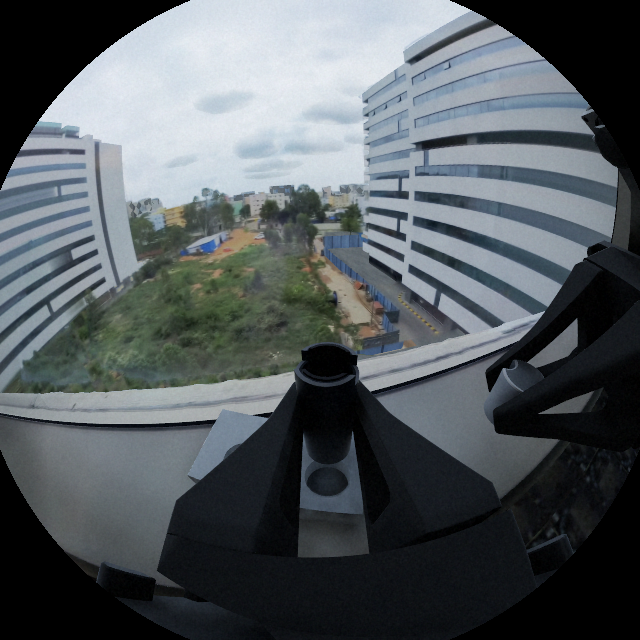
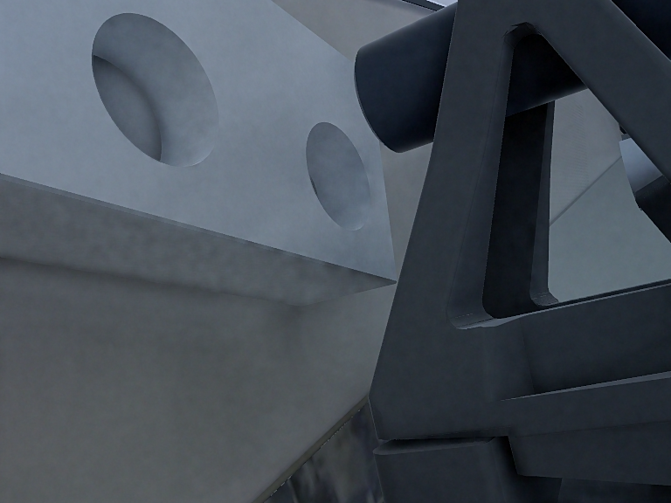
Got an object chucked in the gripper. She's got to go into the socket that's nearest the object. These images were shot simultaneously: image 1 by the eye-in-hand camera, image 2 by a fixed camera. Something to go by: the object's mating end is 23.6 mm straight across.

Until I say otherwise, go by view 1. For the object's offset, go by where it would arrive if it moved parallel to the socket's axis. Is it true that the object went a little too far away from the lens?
Yes

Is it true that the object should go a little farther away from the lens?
No

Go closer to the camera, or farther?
Closer.
